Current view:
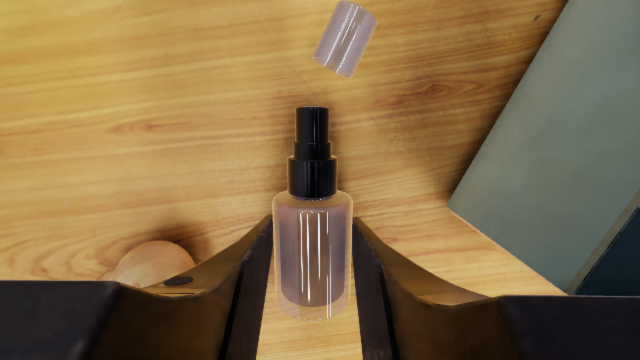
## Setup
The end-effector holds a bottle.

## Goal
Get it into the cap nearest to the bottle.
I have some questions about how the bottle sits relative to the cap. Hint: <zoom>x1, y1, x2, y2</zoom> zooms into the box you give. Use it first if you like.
<zoom>150, 10, 420, 280</zoom>
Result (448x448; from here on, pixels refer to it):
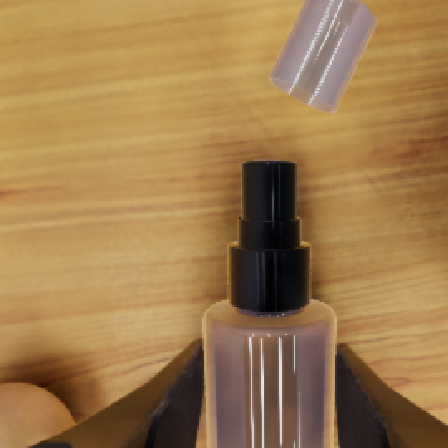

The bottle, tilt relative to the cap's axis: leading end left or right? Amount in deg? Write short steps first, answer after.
Leading end at (269, 161)
50 mm back along its center line: (269, 344)
If it were straight, that would be at (190, 326)
The difference has a component of 78.5 px right
At about 3.56 px/mm, that's 78.5 / 3.56 = 22.1 mm
Its tail end leans asin(22.1 / 50) = 26° that way, so its leading end points left
=> Left, 26°

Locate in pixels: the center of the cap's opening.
(301, 95)

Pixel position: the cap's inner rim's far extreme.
(299, 100)

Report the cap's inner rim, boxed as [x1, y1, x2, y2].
[271, 78, 332, 112]

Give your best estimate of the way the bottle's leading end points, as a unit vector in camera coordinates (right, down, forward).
[0.00, -0.98, -0.22]

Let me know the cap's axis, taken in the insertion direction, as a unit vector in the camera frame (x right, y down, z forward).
[0.44, -0.88, -0.19]

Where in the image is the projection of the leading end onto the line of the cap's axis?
(270, 161)

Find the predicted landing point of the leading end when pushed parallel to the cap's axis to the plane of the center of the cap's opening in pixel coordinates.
(301, 92)
